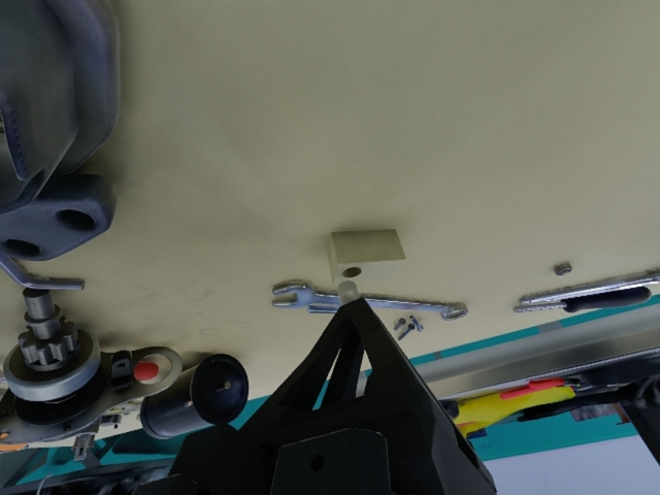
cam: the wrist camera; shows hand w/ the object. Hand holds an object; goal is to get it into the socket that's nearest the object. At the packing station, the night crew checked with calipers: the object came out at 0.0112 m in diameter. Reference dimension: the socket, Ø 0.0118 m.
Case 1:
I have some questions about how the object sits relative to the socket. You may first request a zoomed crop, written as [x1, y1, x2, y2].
[260, 250, 370, 360]
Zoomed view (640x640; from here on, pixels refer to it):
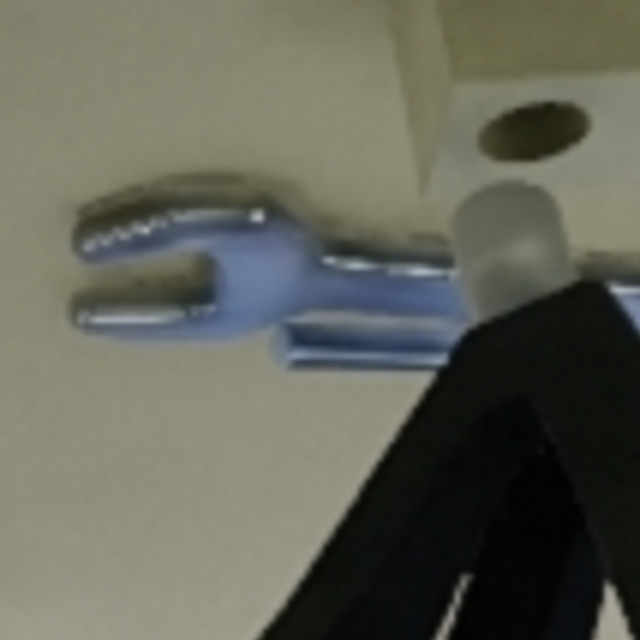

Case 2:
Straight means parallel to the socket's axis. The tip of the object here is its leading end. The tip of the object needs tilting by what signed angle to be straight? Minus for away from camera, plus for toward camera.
+20.7°

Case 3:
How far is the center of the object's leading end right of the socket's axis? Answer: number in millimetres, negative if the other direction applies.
-4.7

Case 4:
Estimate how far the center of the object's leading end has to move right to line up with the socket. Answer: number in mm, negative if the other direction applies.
4.7

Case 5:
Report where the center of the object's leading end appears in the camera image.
(505, 222)

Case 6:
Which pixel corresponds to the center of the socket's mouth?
(533, 133)

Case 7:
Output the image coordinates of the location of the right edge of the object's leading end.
(561, 210)

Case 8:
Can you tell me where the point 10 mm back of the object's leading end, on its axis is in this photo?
(521, 294)

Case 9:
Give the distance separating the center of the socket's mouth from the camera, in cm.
17.6 cm

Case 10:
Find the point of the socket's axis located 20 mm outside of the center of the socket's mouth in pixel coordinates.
(575, 314)

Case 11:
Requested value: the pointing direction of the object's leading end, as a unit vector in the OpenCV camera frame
[-0.10, -0.56, 0.82]

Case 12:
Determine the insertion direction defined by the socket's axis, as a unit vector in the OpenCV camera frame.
[-0.16, -0.81, 0.57]

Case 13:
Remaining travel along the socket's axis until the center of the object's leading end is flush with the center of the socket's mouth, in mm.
9.1 mm

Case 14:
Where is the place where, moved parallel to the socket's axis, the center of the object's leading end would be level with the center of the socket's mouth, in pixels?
(488, 143)

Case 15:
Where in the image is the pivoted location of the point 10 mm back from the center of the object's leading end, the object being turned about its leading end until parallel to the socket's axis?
(525, 315)
